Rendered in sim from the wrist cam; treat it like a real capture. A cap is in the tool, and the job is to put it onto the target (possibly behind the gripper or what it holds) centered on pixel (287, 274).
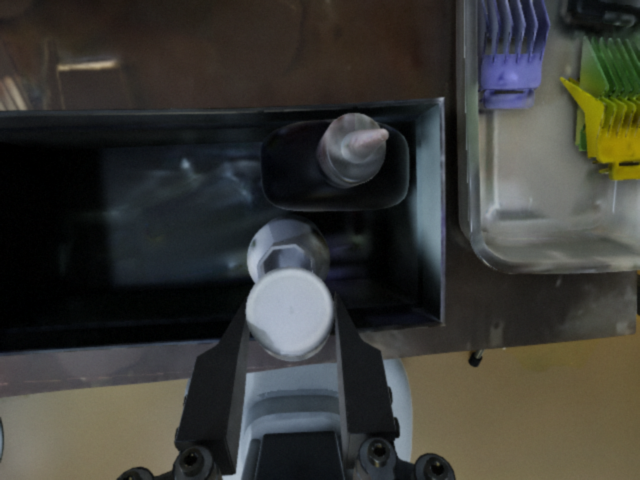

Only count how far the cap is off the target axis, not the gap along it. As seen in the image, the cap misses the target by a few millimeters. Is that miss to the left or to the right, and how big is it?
To the right, 2 mm
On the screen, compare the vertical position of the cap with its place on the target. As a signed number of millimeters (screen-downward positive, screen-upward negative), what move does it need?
-15 mm
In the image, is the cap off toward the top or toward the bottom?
Bottom
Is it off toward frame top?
No
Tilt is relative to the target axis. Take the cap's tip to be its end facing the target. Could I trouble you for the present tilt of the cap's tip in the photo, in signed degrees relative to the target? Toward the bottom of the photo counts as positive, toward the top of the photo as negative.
+28°
